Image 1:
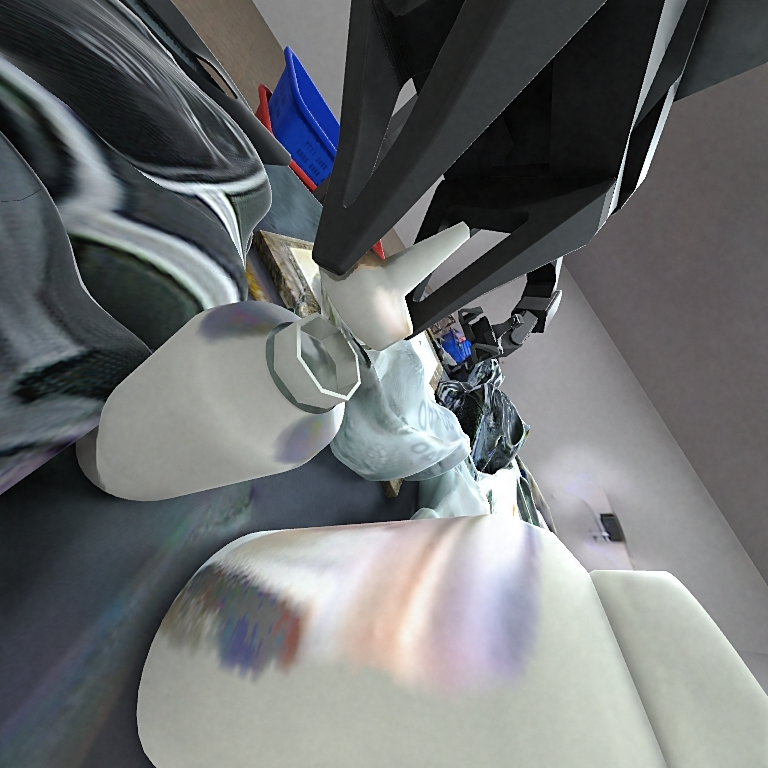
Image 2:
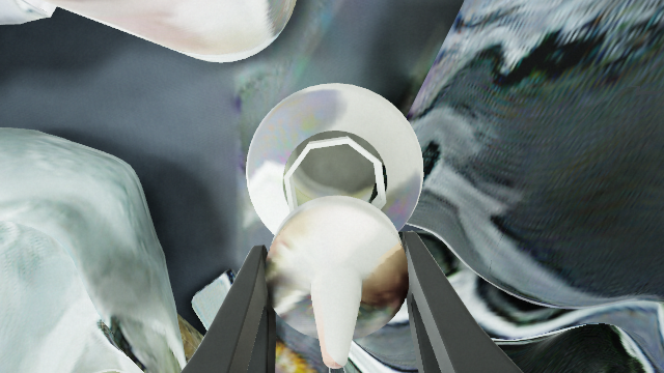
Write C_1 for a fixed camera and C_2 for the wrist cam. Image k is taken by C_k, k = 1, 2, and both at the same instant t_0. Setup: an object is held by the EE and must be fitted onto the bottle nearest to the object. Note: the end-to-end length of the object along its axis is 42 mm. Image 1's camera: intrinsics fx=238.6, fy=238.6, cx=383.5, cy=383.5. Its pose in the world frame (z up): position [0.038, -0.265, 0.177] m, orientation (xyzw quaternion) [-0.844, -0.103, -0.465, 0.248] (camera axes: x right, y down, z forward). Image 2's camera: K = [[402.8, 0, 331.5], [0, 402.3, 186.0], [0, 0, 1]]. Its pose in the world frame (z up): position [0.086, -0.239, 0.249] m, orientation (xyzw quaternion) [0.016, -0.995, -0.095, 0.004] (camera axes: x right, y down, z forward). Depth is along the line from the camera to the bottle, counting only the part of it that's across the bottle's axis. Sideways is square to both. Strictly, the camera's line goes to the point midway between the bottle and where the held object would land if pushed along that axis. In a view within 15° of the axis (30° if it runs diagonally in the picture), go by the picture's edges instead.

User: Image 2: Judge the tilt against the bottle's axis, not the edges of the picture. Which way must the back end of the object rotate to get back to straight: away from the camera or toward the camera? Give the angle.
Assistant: Toward the camera, 7°
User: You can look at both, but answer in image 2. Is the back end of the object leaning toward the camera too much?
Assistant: No
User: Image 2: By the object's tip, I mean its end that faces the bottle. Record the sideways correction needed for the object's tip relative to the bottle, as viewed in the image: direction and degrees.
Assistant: Left, 2°
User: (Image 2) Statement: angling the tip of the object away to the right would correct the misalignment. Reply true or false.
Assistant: false
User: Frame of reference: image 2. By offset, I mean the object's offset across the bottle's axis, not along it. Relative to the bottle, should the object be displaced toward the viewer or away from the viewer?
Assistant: Toward the viewer
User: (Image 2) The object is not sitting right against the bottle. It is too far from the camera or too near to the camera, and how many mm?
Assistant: Too far from the camera, by 17.1 mm.
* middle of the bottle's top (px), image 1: [332, 355]
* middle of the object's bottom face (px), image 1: [355, 305]
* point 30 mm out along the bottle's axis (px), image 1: [411, 315]
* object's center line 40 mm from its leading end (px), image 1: [463, 231]
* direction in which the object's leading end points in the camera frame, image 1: [-0.83, 0.41, 0.37]
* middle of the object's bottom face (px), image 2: [336, 256]
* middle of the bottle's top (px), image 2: [335, 190]
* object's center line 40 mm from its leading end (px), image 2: [335, 355]
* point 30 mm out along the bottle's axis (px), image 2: [337, 216]
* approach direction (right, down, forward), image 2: [0.00, -0.19, 0.98]
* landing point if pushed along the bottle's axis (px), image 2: [336, 244]
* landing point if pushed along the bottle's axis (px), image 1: [333, 318]
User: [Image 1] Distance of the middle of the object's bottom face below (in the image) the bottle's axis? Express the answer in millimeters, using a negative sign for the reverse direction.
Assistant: -11.0
